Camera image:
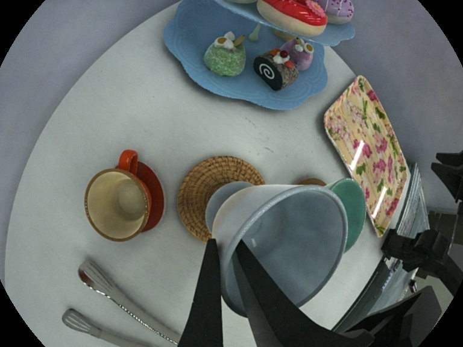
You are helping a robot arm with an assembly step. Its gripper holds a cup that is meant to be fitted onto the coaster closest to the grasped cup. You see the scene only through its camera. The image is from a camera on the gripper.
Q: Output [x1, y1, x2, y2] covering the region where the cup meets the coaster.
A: [120, 120, 330, 330]
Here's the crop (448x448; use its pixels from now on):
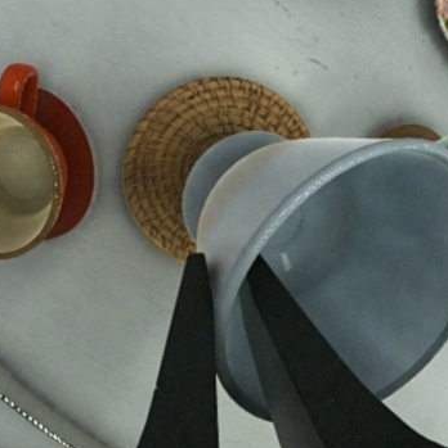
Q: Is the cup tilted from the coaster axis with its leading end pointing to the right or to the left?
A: Left
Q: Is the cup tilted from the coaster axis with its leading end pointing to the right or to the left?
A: Left
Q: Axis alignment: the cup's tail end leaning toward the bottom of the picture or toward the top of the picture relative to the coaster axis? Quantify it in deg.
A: Down, 6 degrees
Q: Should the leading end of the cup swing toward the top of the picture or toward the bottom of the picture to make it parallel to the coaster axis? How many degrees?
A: Down, 6 degrees
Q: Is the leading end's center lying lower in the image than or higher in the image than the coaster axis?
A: Lower
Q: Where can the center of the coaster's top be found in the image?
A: (225, 177)
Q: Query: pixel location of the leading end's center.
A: (252, 200)
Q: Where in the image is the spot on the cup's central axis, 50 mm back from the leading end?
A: (301, 242)
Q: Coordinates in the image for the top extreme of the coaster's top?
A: (225, 76)
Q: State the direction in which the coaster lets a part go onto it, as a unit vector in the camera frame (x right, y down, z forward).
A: [-0.22, 0.02, 0.98]
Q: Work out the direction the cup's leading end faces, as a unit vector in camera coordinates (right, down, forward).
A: [-0.31, -0.08, 0.95]
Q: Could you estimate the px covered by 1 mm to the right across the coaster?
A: 1.8
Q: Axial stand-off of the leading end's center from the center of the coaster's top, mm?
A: Hard to tell when looking along the axis: about 17 to 38 mm. A look from the side would settle it.
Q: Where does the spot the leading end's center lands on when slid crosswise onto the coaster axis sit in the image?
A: (238, 187)
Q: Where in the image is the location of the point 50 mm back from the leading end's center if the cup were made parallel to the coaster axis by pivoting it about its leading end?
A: (290, 230)
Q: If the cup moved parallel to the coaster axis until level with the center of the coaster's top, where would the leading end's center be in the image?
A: (237, 188)
